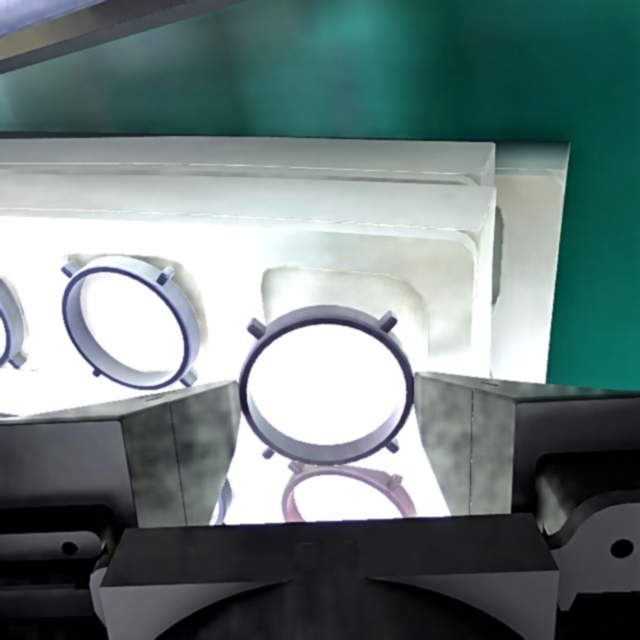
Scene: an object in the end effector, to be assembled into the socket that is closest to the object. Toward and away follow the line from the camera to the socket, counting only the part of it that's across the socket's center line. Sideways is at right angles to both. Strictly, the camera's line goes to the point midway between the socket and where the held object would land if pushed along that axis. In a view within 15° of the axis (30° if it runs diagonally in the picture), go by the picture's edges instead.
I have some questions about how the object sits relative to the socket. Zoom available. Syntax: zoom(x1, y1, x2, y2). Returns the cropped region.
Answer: zoom(130, 170, 500, 540)
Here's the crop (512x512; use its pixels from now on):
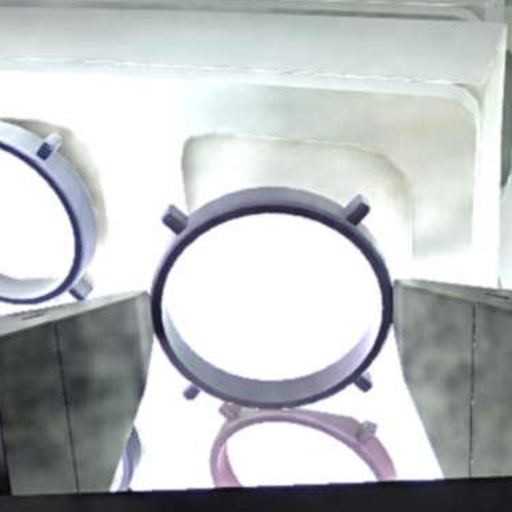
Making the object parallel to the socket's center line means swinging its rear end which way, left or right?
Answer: left
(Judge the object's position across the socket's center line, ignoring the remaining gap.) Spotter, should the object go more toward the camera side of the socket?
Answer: Yes
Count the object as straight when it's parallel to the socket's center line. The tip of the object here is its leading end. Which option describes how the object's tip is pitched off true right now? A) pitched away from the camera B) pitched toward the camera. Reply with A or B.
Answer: A
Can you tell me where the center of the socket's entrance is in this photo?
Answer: (290, 252)
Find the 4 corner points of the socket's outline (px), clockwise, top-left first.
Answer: (162, 126), (415, 147), (411, 368), (189, 335)
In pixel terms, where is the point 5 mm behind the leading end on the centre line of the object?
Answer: (271, 305)
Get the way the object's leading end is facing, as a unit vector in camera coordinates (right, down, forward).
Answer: [0.01, -0.43, 0.90]
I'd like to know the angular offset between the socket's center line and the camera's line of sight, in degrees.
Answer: 37.1
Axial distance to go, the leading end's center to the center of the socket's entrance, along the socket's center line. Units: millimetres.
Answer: 13.4 mm
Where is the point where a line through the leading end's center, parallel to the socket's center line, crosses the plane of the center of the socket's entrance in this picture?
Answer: (290, 255)
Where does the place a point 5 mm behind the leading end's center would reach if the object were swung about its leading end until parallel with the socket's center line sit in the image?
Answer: (263, 307)
